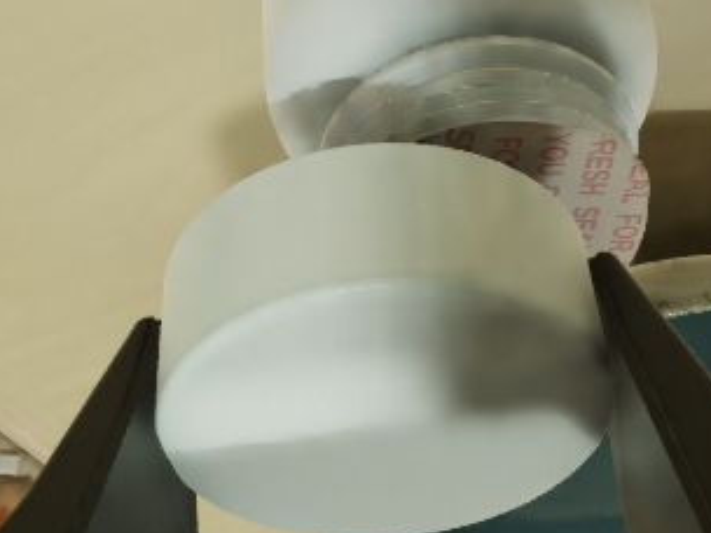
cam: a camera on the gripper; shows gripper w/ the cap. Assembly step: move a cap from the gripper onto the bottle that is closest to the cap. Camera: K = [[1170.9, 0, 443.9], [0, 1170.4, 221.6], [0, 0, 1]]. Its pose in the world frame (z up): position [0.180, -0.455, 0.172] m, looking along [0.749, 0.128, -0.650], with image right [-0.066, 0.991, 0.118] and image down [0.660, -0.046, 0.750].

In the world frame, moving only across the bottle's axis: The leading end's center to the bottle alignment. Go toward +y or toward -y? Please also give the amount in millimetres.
14.2 mm +y

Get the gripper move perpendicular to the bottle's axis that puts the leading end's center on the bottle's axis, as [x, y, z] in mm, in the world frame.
[3.5, 14.2, 0.0]

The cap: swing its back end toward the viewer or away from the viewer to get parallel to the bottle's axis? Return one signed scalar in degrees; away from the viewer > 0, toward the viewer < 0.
2

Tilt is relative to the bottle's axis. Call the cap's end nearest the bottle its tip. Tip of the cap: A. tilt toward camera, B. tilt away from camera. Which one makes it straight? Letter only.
A

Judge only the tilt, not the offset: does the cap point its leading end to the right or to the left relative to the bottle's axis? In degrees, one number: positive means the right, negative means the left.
1

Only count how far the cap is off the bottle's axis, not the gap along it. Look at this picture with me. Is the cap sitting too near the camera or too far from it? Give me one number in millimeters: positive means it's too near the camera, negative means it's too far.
+5.7 mm

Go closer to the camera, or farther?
Farther.

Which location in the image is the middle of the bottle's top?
(496, 241)

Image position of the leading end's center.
(379, 293)

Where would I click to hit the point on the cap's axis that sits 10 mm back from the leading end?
(385, 371)

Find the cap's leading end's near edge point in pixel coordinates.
(347, 143)

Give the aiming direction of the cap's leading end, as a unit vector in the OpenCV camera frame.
[-0.10, -0.73, 0.67]

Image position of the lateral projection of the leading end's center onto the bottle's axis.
(508, 306)

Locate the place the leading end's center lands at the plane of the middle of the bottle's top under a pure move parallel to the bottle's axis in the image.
(372, 226)
